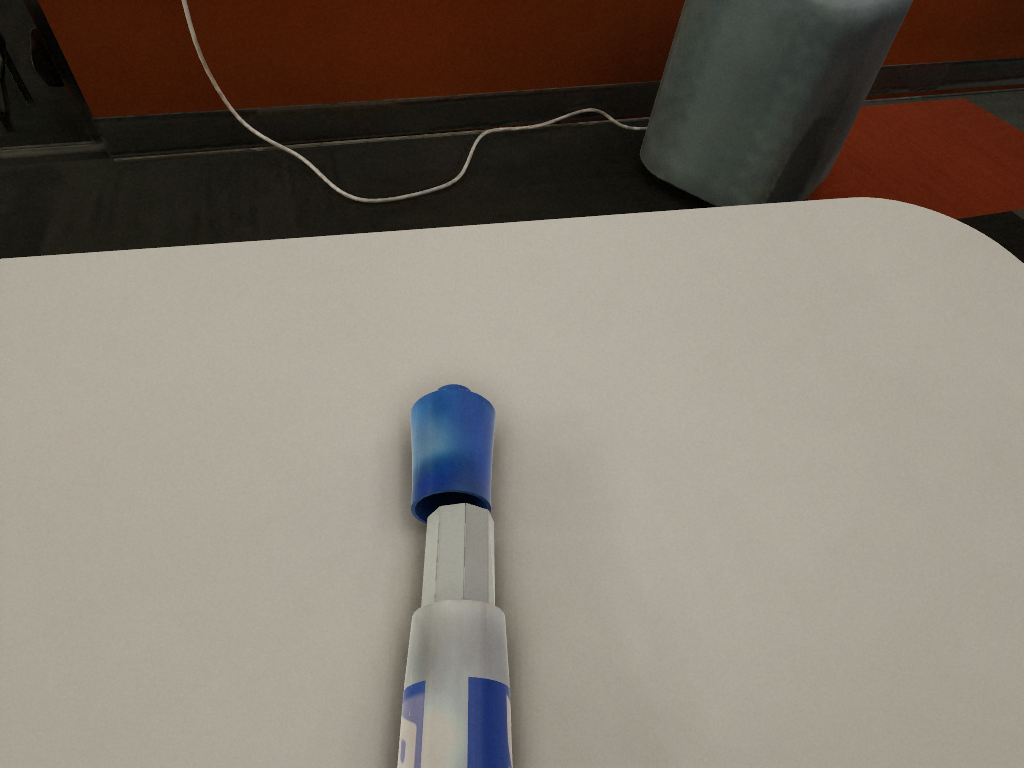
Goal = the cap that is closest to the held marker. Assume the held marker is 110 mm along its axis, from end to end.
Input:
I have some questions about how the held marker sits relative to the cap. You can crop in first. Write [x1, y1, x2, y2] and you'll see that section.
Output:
[300, 420, 620, 740]
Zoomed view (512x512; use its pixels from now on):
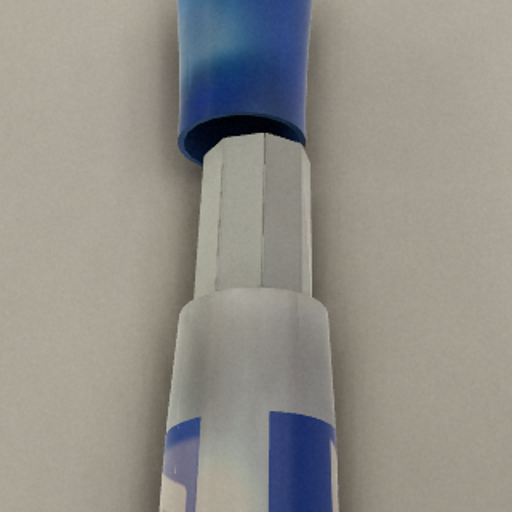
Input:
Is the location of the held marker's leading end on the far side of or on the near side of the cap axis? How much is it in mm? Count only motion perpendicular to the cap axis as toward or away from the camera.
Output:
0 mm
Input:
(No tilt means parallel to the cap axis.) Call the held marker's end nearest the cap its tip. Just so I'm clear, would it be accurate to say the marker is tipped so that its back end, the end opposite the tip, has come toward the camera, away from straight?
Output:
Yes
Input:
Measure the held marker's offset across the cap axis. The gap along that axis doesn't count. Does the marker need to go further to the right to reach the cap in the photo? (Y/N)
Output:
N
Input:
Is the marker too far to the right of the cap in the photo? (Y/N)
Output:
Y
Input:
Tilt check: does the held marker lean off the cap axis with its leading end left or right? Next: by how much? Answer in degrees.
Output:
1 degree right
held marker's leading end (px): [257, 159]
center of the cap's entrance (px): [242, 144]
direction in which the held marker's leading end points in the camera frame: [-0.04, -0.74, 0.67]
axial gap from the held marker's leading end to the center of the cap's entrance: 2 mm
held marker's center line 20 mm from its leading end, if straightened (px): [255, 329]
